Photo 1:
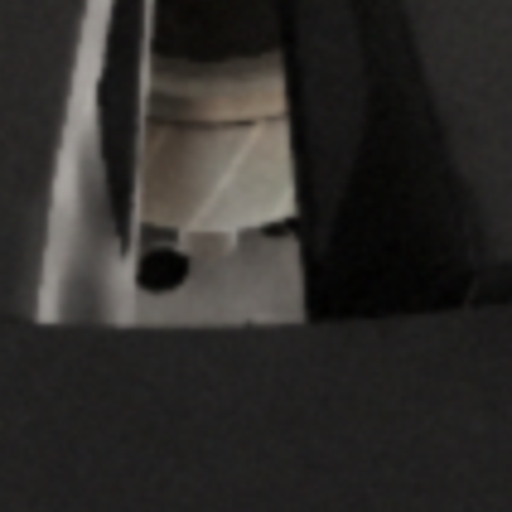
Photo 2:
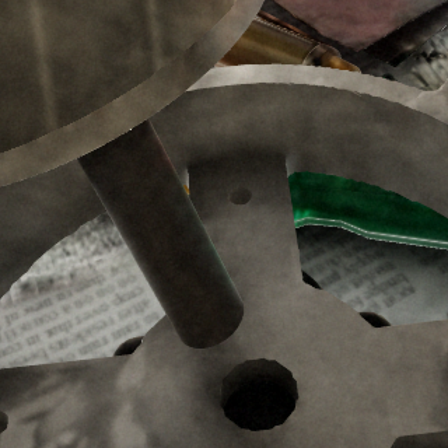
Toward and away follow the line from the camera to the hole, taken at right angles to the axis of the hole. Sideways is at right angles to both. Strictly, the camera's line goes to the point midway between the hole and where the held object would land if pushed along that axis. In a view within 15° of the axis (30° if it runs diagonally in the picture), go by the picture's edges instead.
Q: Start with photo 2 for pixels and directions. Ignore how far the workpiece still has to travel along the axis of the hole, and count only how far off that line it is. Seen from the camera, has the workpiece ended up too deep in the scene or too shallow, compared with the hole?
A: Too deep
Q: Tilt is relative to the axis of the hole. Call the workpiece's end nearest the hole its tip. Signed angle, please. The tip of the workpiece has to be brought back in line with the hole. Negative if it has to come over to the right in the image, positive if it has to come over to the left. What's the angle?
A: 16°
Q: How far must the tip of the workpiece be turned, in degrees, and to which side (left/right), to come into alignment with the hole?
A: 16 degrees, left
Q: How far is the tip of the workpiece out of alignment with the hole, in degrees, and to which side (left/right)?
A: 16 degrees, right
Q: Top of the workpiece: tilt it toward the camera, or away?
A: Toward
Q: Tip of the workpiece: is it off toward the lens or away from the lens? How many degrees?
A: Toward the lens, 7°
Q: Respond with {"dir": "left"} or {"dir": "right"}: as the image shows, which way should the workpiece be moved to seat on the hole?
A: {"dir": "right"}
